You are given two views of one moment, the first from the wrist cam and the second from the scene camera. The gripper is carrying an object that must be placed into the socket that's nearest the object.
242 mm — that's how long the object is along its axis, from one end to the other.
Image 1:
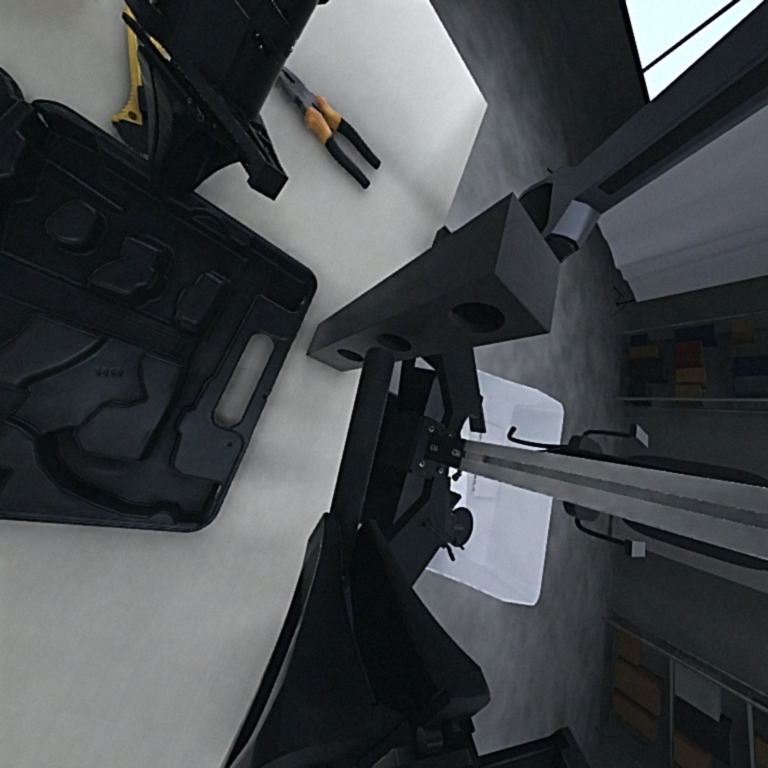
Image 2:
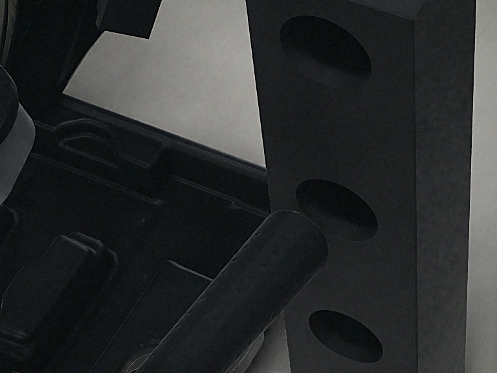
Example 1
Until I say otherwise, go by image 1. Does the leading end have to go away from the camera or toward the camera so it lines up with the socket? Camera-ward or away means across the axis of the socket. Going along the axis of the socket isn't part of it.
away

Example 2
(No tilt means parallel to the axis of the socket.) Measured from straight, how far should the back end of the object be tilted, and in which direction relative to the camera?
14°, away from the camera

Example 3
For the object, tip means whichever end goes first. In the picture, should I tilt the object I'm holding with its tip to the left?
No

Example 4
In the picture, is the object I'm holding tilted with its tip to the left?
Yes
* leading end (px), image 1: (380, 355)
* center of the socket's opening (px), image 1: (393, 343)
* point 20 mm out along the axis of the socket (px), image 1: (386, 367)
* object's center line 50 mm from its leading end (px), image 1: (366, 418)
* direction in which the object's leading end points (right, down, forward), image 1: [0.18, -0.86, 0.47]
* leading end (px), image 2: (298, 238)
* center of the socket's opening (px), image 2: (336, 210)
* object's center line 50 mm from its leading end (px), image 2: (211, 336)
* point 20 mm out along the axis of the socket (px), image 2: (307, 260)
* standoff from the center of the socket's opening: 13.1 mm
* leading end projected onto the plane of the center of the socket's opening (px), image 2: (317, 206)
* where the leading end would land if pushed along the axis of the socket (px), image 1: (386, 339)
